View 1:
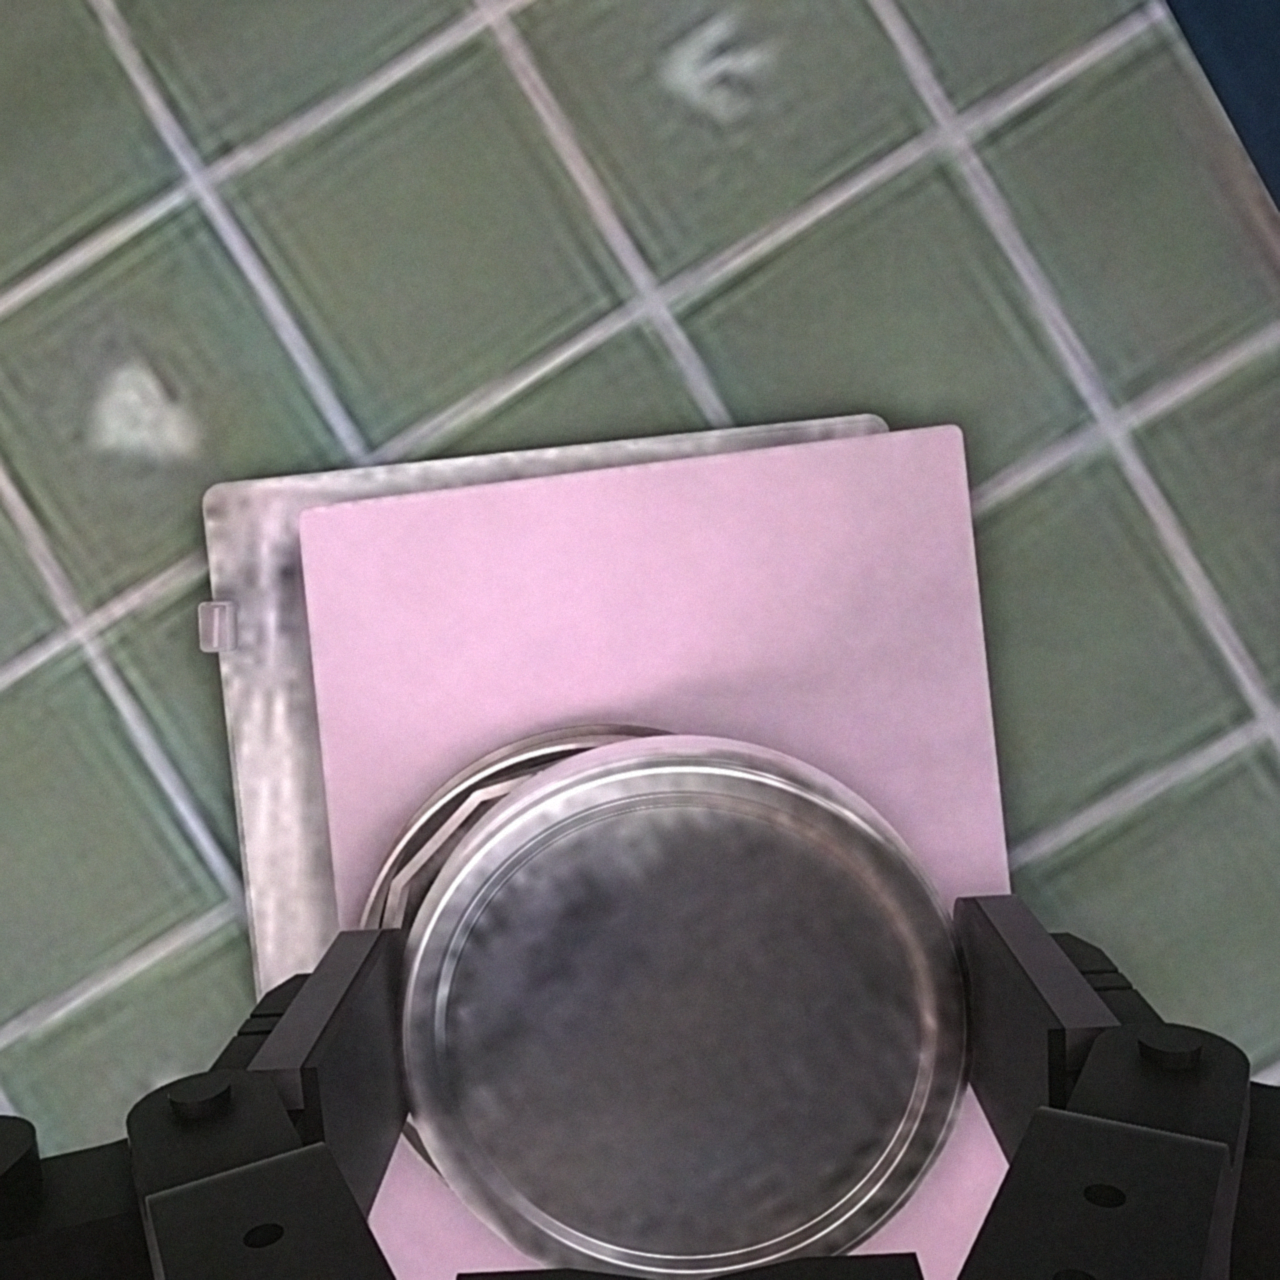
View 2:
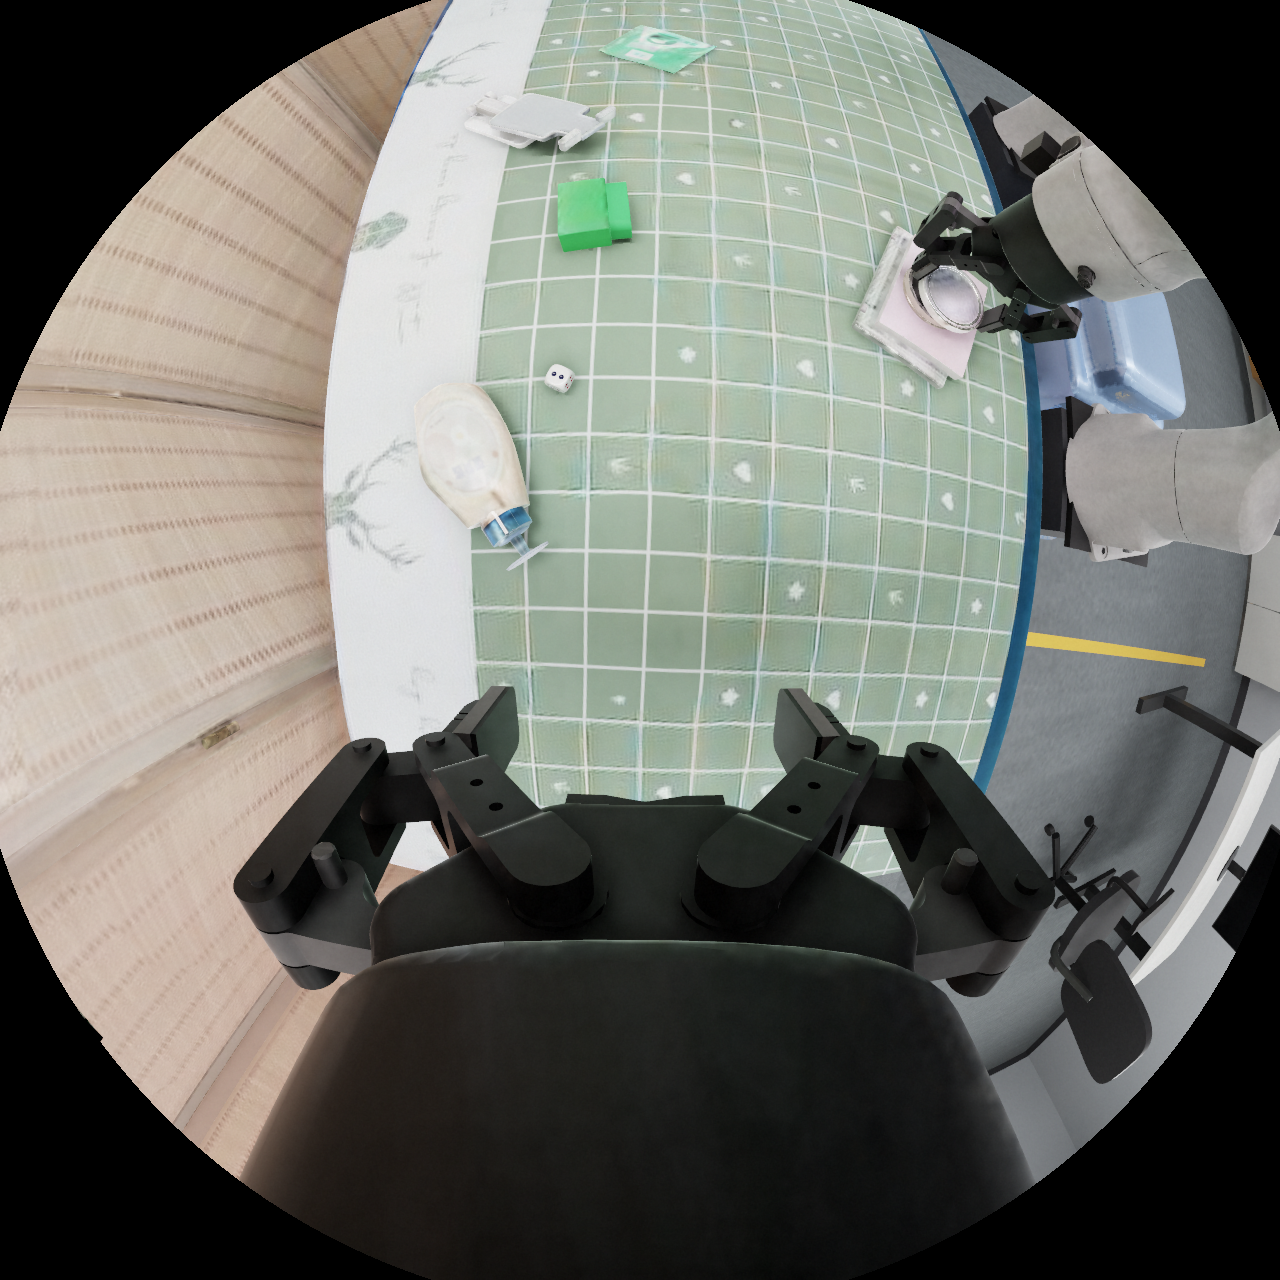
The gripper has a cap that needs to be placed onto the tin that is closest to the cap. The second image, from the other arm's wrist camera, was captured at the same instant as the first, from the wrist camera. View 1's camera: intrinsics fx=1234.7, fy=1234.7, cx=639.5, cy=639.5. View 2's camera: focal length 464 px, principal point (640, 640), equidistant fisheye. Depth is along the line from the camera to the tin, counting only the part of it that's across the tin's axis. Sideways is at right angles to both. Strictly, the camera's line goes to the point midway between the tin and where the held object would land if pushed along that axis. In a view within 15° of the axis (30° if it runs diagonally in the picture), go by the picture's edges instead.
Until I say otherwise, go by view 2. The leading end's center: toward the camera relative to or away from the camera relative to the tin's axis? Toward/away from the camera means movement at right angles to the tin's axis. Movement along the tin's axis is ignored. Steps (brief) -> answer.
View 2: leading end at (949, 298), tin at (939, 293)
View 1: leading end at (682, 1005), tin at (604, 995)
Let g be the gap along the axis, d the offset away from view 2's camera, and s the offset downward in view 2
s ≈ 9.0 mm
In view 2 it looks 5.5 mm out along the axis: 0.71 g + 0.71 d - 0.01 s = 5.5
In view 1 it looks -0.6 mm out along the axis: 0.33 g - 0.93 d + 0.15 s = -0.6
Solving: g = 4.3 mm, d = 3.6 mm
Answer: away

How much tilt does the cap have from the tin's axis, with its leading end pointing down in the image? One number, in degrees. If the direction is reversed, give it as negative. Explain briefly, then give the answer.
Leading end at (949, 298)
10 mm back along its center line: (955, 295)
If it were straight, that would be at (956, 294)
The difference has a component of 0.4 px down in the image
At about 1.18 px/mm, that's 0.4 / 1.18 = 0.3 mm
Its tail end leans asin(0.3 / 10) = 2° that way, so its leading end points up in the image
Answer: -2

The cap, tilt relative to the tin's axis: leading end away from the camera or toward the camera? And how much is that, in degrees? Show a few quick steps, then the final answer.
Leading end at (949, 298)
10 mm back along its center line: (955, 295)
If it were straight, that would be at (956, 294)
The difference has a component of 0.5 px toward the camera
At about 0.69 px/mm, that's 0.5 / 0.69 = 0.7 mm
Its tail end leans asin(0.7 / 10) = 4° that way, so its leading end points away from the camera
Answer: away, 4°
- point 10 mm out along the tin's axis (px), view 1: (599, 1025)
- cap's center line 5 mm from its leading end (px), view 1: (682, 1023)
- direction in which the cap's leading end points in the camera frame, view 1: [0.02, -0.13, 0.99]
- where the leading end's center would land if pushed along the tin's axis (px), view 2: (947, 300)
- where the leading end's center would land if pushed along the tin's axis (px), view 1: (682, 993)

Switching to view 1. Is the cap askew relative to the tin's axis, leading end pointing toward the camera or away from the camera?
toward

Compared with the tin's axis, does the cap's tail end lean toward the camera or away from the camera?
away
